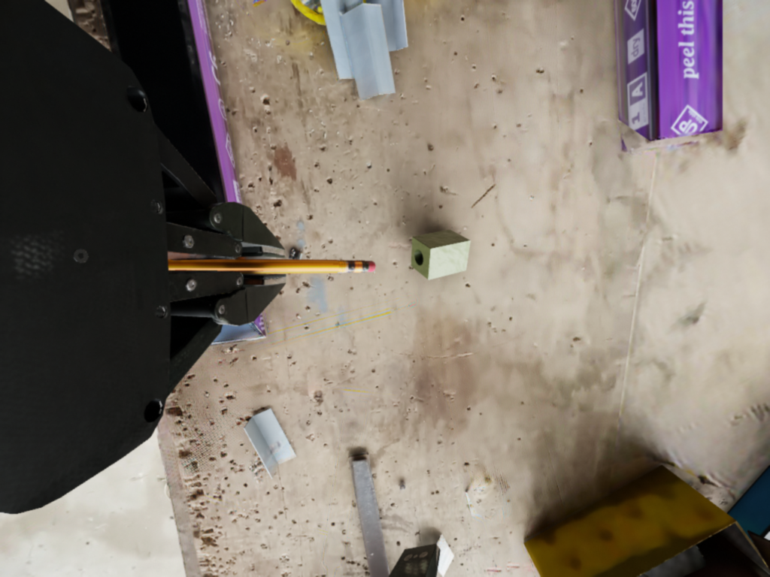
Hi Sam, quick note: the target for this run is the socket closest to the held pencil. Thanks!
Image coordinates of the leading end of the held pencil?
(375, 266)
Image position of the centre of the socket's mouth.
(418, 257)
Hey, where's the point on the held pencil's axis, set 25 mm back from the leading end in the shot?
(338, 266)
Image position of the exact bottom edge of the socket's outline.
(420, 265)
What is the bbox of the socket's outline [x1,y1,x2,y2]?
[414, 249, 423, 265]
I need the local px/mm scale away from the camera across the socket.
0.7
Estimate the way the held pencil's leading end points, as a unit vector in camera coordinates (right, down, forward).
[0.89, -0.03, 0.46]
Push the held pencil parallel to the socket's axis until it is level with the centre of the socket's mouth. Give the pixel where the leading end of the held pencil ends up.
(418, 256)
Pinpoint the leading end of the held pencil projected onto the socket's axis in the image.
(374, 267)
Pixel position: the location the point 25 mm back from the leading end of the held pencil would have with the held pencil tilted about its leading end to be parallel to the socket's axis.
(338, 274)
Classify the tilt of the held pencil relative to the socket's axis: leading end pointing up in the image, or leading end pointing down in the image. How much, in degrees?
11° down
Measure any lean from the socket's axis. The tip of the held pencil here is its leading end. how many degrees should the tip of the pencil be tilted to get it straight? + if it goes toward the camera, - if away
+5°
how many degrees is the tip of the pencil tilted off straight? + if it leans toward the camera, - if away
-5°
